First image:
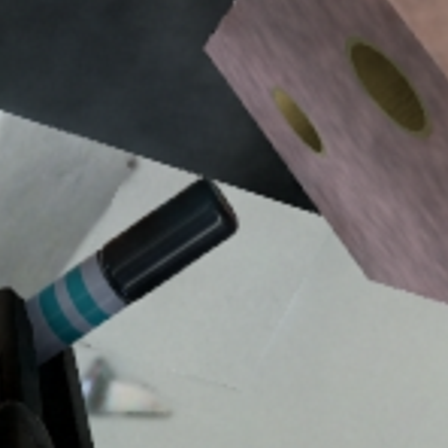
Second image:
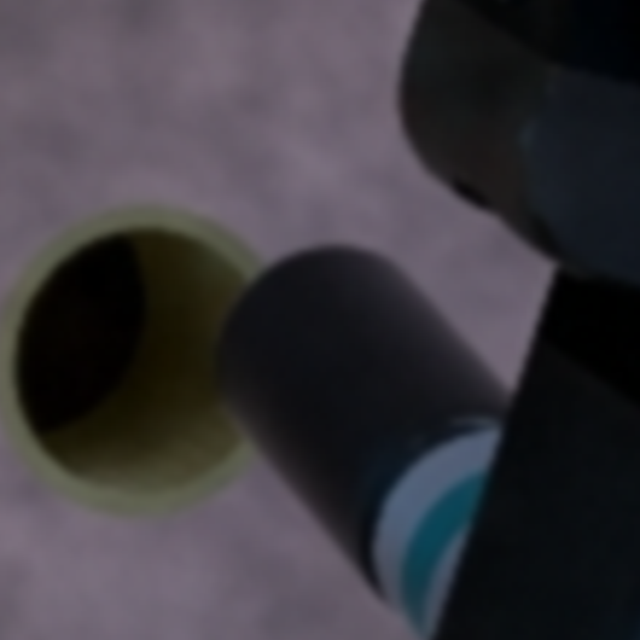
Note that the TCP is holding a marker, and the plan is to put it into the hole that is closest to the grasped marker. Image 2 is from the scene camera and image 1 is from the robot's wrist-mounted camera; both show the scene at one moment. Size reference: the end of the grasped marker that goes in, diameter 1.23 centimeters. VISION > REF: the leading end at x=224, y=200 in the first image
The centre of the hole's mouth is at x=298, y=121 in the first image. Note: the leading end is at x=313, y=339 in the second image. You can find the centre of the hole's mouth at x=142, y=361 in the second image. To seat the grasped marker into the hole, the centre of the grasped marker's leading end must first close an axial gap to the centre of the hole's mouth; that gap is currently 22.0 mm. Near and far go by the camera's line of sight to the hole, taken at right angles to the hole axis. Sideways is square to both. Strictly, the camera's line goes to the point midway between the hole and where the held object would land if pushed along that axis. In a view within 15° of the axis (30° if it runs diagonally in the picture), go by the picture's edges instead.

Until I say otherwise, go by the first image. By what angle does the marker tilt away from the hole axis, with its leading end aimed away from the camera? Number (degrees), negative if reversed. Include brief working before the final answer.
If it were straight, the marker would be seen about 83° from end-on
It's seen about 99° from end-on
Its back end leans 99 - 83 = 16° away from the camera, so its leading end points toward the camera
Answer: -16
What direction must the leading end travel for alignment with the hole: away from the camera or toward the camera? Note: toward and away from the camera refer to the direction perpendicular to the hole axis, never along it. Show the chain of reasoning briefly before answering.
The first image: leading end at x=224, y=200, hole at x=298, y=121
The second image: leading end at x=313, y=339, hole at x=142, y=361
Let g be the gap along the axis, d the offset away from the first image's camera, and s the offset downward in the first image
s ≈ 3.6 mm
In the first image it looks 20.5 mm out along the axis: 0.97 g + 0.24 d = 20.5
In the second image it looks -4.8 mm across the axis (down is positive): 0.76 d - 0.65 s = -4.8
Solving: g = 21.9 mm, d = -3.2 mm
Answer: away
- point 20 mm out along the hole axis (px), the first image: x=219, y=180
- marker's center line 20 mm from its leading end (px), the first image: x=139, y=259
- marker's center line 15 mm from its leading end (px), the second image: x=409, y=451
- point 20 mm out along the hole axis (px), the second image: x=255, y=411
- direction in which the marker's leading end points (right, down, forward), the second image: [-0.38, -0.43, 0.82]
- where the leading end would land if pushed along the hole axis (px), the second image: x=188, y=287
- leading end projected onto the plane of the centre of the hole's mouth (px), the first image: x=312, y=134
